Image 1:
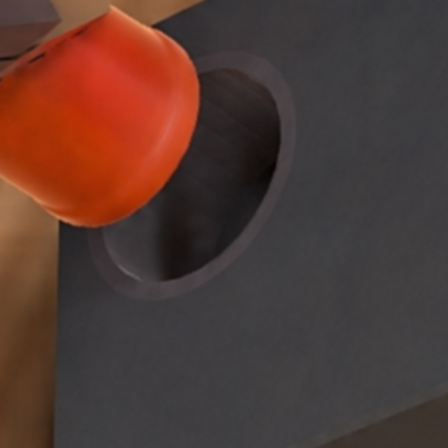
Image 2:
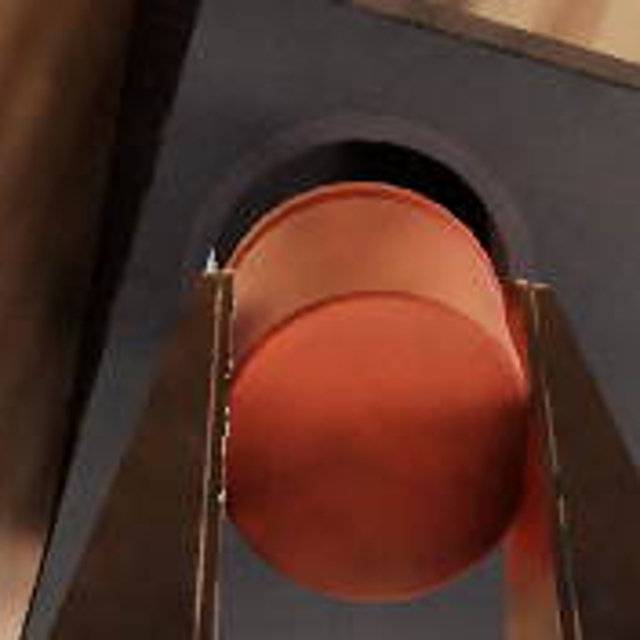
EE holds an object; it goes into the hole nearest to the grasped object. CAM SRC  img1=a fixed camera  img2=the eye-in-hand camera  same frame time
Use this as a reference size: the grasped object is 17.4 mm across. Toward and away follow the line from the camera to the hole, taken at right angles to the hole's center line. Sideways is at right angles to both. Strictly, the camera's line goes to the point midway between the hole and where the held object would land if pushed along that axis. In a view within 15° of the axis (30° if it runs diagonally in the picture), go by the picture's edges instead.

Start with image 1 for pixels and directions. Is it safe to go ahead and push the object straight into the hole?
Yes. It's lined up and straight, so slide it straight in.
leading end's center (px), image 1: (120, 132)
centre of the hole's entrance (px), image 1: (189, 174)
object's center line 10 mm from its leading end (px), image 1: (40, 81)
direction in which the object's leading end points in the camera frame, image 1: [0.63, 0.37, 0.68]
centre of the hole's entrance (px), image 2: (358, 290)
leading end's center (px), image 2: (359, 321)
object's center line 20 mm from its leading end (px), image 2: (372, 427)
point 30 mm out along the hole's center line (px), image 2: (379, 427)
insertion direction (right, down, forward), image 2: [-0.03, -0.22, 0.98]
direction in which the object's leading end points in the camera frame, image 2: [-0.03, -0.24, 0.97]
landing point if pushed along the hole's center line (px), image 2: (354, 289)
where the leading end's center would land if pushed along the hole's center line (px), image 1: (187, 175)
